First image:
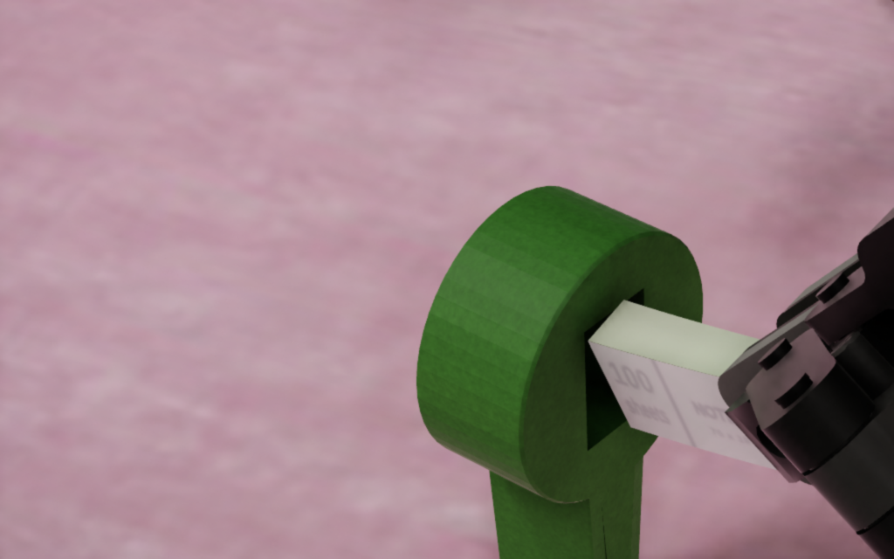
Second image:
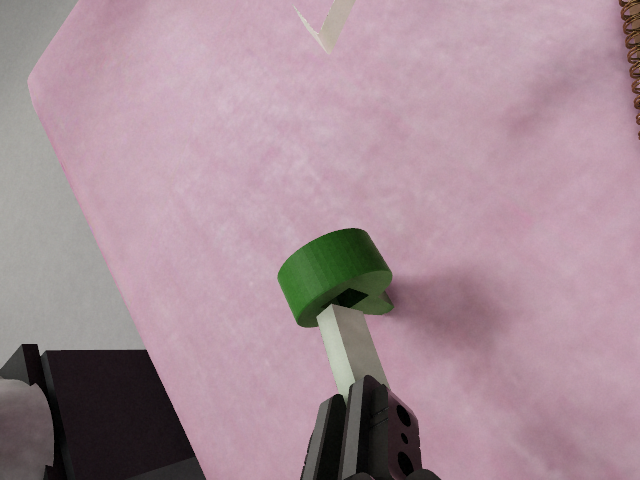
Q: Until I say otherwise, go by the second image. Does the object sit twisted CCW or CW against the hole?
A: It sits twisted 14.5° CCW.
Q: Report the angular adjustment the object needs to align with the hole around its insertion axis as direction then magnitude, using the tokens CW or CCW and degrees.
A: CW 14.5
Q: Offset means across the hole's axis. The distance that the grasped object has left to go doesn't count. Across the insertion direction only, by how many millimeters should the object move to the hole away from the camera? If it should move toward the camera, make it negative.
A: +4 mm
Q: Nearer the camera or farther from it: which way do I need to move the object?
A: Farther from it.
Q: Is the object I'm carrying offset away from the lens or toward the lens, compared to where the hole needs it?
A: It's offset toward the lens.
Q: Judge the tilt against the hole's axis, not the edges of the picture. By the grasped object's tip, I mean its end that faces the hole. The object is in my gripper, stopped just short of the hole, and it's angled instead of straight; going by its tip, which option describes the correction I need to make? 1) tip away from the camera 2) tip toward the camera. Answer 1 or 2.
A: 2
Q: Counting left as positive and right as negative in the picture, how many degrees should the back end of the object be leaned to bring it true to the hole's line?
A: -6.1°
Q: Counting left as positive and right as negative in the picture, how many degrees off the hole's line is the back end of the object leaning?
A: 6.1°
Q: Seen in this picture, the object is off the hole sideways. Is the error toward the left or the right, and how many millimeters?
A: Toward the left, 5 mm
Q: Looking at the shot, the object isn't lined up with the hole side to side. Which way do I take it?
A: Right
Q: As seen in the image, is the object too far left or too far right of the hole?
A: Too far left
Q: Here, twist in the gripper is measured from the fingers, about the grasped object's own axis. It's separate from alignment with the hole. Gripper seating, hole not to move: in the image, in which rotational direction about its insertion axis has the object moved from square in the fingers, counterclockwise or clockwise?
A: Counterclockwise
